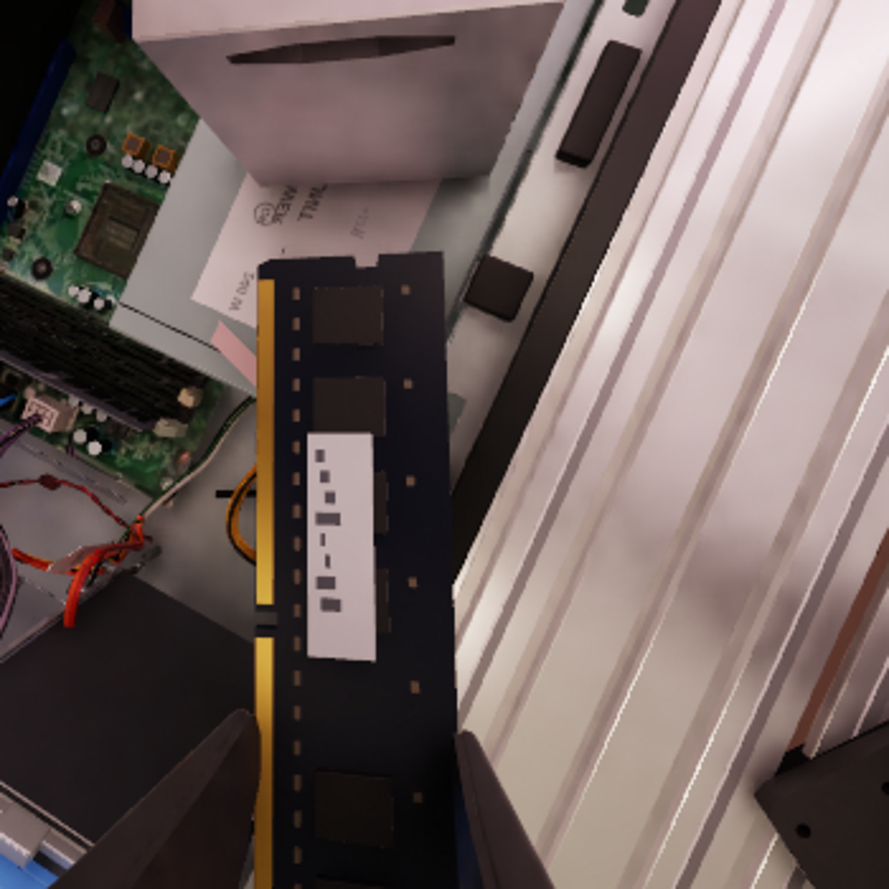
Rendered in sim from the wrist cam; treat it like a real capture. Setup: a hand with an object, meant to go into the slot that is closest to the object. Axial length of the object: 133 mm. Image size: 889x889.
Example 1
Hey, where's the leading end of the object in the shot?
(348, 256)
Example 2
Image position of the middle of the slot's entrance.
(337, 50)
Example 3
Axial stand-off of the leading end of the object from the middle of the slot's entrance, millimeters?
25 mm
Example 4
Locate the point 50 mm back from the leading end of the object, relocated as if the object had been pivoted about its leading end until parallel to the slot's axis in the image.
(346, 572)
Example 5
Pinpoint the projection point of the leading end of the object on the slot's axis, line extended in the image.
(336, 234)
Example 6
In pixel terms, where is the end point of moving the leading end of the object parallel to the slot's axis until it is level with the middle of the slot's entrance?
(348, 103)
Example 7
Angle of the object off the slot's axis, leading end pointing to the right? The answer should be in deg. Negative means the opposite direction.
-0.9
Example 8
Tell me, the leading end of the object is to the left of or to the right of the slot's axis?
Right
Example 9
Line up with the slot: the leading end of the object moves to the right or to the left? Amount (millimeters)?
Left, 2 mm
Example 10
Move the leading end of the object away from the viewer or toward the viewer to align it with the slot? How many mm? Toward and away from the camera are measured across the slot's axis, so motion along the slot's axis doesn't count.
Toward, 15 mm
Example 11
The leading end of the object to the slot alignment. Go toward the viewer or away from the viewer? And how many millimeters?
Toward, 15 mm
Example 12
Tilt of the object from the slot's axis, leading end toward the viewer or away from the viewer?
Away
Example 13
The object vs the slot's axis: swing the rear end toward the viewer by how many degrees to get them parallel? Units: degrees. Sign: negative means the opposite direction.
-2.9
